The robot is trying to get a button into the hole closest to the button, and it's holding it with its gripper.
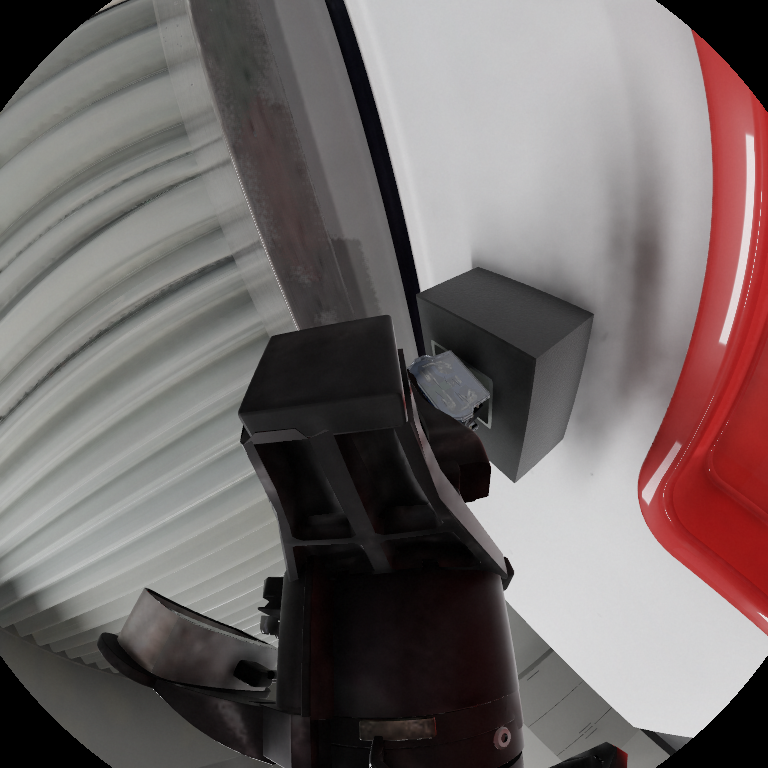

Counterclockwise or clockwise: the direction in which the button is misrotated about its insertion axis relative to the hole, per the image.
clockwise

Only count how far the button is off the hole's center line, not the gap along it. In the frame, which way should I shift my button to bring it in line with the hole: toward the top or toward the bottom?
top

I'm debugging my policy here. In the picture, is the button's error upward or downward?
Downward

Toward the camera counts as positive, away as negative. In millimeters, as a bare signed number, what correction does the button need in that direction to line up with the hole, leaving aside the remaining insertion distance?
-7.6

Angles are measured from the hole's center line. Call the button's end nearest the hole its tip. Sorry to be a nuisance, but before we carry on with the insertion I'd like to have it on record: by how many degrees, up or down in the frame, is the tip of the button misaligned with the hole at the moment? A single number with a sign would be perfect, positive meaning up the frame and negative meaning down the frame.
-6°

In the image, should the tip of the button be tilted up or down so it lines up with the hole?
up

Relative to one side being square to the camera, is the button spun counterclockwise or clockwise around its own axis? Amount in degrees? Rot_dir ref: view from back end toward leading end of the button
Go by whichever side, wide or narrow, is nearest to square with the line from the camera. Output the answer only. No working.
counterclockwise, 28°
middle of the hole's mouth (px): (461,383)
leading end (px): (465,390)
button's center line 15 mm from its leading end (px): (439,403)
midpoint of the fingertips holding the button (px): (379,401)
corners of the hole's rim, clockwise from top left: (433,343), (489,380), (488,425), (439,386)
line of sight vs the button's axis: 62°
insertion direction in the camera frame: [0.83, -0.48, 0.27]
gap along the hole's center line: 3.9 mm
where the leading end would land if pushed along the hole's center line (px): (471,386)
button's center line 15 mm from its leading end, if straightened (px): (440,406)
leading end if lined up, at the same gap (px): (455,387)
